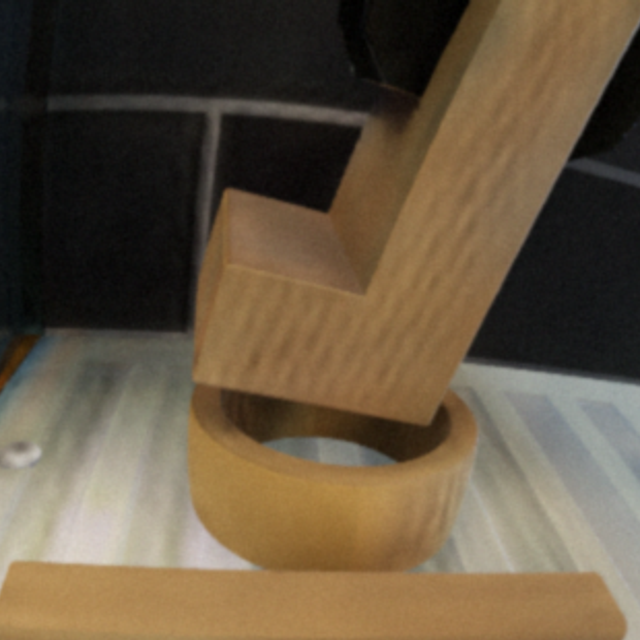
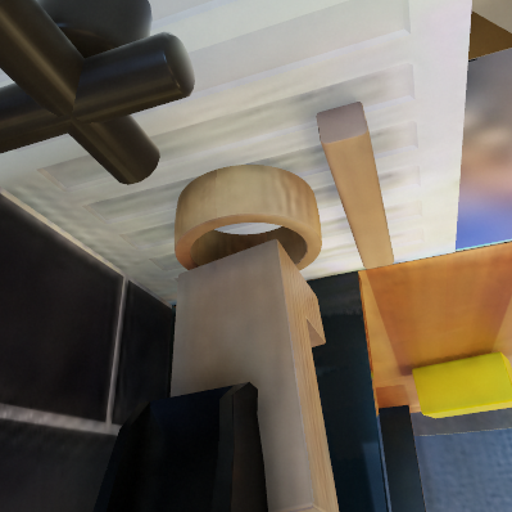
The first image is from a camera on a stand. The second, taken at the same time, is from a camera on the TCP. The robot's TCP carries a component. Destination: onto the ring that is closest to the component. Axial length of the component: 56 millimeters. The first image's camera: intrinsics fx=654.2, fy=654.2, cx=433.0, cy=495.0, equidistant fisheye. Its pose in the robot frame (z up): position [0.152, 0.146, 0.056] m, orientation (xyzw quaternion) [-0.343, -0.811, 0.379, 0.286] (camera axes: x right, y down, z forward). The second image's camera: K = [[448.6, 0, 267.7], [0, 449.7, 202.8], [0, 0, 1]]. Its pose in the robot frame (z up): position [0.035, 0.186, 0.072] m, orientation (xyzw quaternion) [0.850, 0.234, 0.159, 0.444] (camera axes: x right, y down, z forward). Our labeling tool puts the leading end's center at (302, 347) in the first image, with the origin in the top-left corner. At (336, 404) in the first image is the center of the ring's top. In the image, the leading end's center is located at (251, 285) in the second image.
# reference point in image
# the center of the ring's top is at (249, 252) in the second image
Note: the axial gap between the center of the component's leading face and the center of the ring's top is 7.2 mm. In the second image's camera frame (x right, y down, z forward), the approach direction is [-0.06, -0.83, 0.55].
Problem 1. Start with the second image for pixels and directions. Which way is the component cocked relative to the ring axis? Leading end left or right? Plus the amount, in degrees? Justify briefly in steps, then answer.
Leading end at (251, 285)
30 mm back along its center line: (259, 395)
If it were straight, that would be at (256, 403)
The difference has a component of 3.2 px right
At about 4.33 px/mm, that's 3.2 / 4.33 = 0.7 mm
Its back end leans asin(0.7 / 30) = 1° that way, so its leading end points left
Answer: left, 1°
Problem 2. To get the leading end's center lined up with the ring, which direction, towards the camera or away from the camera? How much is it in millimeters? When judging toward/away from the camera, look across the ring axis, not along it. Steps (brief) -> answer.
The second image: leading end at (251, 285), ring at (249, 252)
The first image: leading end at (302, 347), ring at (336, 404)
Let g be the gap along the axis, d the offset away from the second image's camera, and s the offset to the right in the second image
s ≈ 0.1 mm
In the second image it looks 9.0 mm out along the axis: 0.89 g + 0.46 d = 9.0
In the first image it looks -5.6 mm across the axis (right is positive): -0.99 d - 0.16 s = -5.6
Solving: g = 7.2 mm, d = 5.6 mm
Answer: towards, 5.6 mm
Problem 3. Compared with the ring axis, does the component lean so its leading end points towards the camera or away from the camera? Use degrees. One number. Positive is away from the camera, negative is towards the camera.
+12
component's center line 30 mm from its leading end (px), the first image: (388, 135)
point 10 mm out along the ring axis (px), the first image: (347, 336)
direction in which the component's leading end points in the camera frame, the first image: [-0.40, 0.73, 0.55]
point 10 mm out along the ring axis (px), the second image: (250, 286)
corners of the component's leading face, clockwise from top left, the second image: (177, 273), (276, 236), (317, 296), (230, 324)
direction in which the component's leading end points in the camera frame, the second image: [-0.09, -0.69, 0.72]
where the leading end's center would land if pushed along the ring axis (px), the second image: (250, 261)
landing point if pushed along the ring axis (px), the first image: (296, 395)
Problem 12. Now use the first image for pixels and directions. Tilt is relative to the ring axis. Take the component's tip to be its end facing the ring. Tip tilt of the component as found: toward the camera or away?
As found, the tip is tilted 4° away from the camera.
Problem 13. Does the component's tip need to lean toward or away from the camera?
It needs to lean toward the camera.
